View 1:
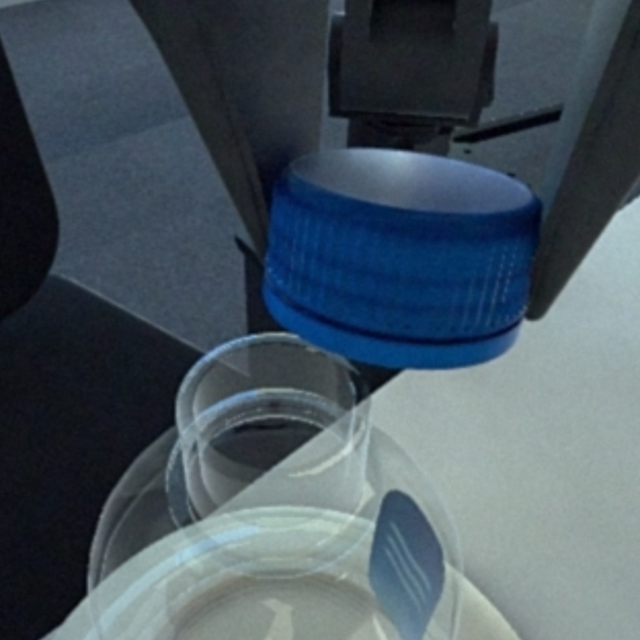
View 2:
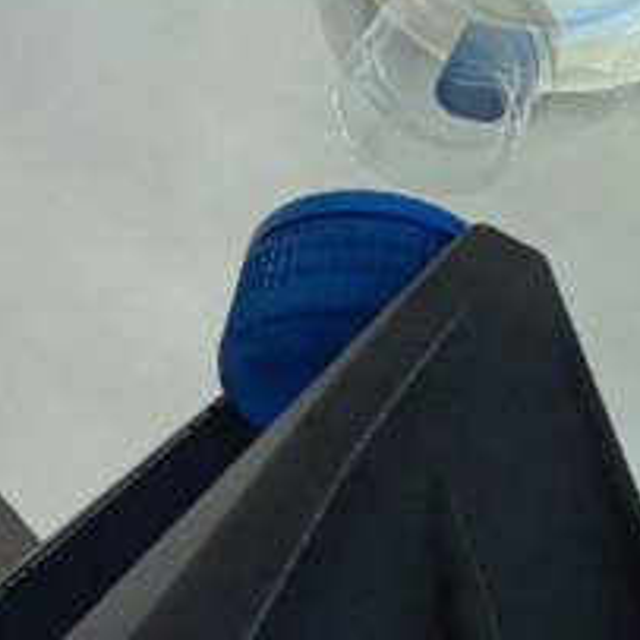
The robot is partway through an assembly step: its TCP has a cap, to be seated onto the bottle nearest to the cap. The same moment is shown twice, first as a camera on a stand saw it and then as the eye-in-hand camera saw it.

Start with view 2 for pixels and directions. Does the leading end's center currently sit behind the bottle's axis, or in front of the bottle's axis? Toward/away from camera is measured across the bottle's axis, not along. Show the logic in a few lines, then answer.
View 2: leading end at (372, 271), bottle at (423, 117)
View 1: leading end at (388, 304), bottle at (274, 399)
Let g be the gap along the axis, d the offset away from view 2's camera, and s the offset to the right in view 2
s ≈ 2.5 mm
In view 2 it looks 20.4 mm out along the axis: 0.58 g + 0.81 d - 0.02 s = 20.4
In view 1 it looks 14.7 mm across the axis (right is positive): 1.0 d - 0.03 s = 14.7
Solving: g = 14.6 mm, d = 14.8 mm
Answer: behind
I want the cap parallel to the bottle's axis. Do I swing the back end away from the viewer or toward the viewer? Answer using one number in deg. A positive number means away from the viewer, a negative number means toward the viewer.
-6
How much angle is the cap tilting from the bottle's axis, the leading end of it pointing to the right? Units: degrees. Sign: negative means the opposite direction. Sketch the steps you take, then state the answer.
Leading end at (372, 271)
10 mm back along its center line: (362, 346)
If it were straight, that would be at (344, 333)
The difference has a component of 22.4 px to the right
At about 8.73 px/mm, that's 22.4 / 8.73 = 2.6 mm
Its back end leans asin(2.6 / 10) = 15° that way, so its leading end points to the left
Answer: -15
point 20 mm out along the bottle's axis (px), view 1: (272, 287)
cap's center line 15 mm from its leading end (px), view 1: (408, 190)
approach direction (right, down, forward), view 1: [0.00, 0.78, 0.63]
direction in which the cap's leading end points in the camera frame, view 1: [-0.09, 0.91, 0.40]
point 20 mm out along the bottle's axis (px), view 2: (375, 214)
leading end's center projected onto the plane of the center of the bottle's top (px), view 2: (404, 200)
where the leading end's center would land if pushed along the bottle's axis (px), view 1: (378, 381)
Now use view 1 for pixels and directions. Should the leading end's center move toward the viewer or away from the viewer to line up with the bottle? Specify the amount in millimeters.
toward, 4.8 mm
